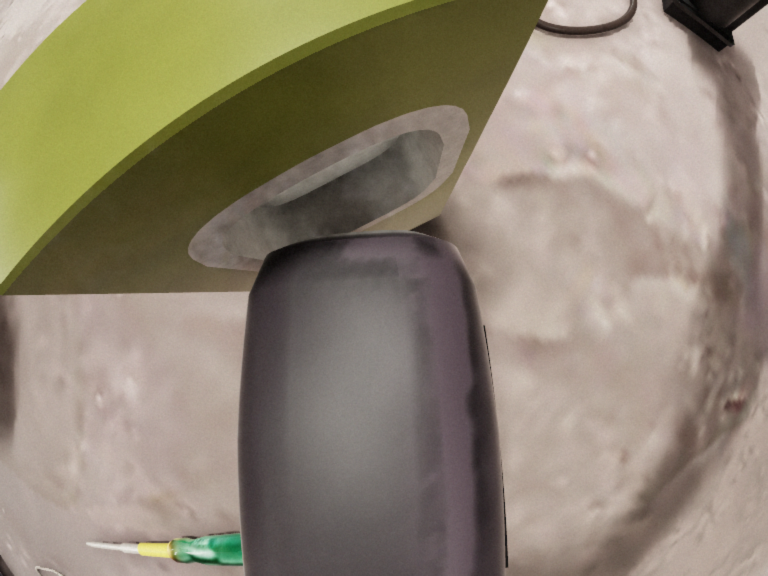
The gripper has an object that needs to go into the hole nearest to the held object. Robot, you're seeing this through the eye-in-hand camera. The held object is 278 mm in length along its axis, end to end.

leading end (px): [369, 260]
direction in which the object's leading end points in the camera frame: [-0.04, -0.98, 0.22]
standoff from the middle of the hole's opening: 13 mm
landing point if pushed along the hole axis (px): [343, 209]
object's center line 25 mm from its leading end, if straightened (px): [422, 366]
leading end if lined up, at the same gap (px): [369, 260]

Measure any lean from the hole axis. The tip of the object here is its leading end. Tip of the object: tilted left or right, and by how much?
Right by 24°

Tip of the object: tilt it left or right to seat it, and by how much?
Left by 24°

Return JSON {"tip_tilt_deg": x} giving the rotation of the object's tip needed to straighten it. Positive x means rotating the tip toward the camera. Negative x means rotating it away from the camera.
{"tip_tilt_deg": 12}

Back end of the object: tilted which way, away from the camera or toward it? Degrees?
Toward the camera, 12°
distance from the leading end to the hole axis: 0 mm
